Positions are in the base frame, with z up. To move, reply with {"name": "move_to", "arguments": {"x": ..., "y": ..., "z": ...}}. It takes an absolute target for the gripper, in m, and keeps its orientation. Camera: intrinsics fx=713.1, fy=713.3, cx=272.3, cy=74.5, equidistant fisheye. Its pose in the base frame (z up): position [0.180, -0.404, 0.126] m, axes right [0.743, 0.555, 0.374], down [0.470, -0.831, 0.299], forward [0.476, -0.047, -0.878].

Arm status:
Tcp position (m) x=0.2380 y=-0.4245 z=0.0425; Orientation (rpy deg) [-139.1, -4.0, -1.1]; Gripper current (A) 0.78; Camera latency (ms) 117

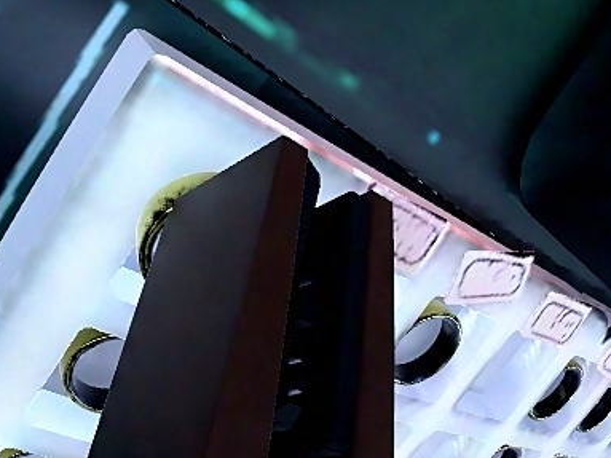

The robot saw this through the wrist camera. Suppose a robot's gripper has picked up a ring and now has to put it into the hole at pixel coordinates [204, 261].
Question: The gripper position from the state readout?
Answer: x=0.2380 y=-0.4245 z=0.0425

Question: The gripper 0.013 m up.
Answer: {"name": "move_to", "arguments": {"x": 0.2380, "y": -0.4245, "z": 0.0555}}

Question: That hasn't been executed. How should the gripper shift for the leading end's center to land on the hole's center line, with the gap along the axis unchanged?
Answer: {"name": "move_to", "arguments": {"x": 0.2471, "y": -0.4332, "z": 0.0425}}
